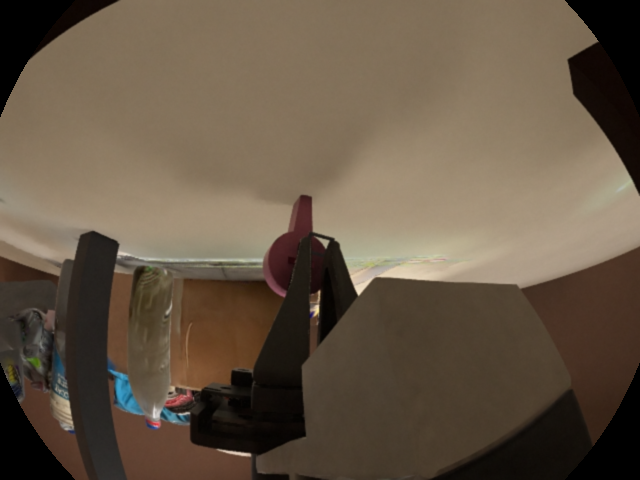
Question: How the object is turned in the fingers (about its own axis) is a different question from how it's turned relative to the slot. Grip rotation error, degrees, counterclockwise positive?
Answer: -10°

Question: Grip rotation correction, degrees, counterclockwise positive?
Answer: +10°

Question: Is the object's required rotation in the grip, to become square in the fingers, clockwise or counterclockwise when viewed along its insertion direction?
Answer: Counterclockwise

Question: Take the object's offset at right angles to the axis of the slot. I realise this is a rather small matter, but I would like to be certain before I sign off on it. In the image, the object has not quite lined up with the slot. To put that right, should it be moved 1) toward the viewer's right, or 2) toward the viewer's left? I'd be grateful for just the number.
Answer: 2

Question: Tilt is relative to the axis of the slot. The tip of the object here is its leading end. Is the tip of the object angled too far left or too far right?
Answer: Too far right

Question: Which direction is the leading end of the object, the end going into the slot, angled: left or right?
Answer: right

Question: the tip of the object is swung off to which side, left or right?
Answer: right

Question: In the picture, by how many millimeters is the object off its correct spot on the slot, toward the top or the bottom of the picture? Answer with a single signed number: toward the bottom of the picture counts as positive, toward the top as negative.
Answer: -2.7 mm

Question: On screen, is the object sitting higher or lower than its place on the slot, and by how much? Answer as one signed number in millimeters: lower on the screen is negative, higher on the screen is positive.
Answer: +2.7 mm

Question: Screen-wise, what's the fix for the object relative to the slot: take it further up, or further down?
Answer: Take it further down on the screen.

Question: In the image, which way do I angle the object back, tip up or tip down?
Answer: Tip up

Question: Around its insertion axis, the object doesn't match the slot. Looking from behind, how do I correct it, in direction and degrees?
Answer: Counter-clockwise by 12°
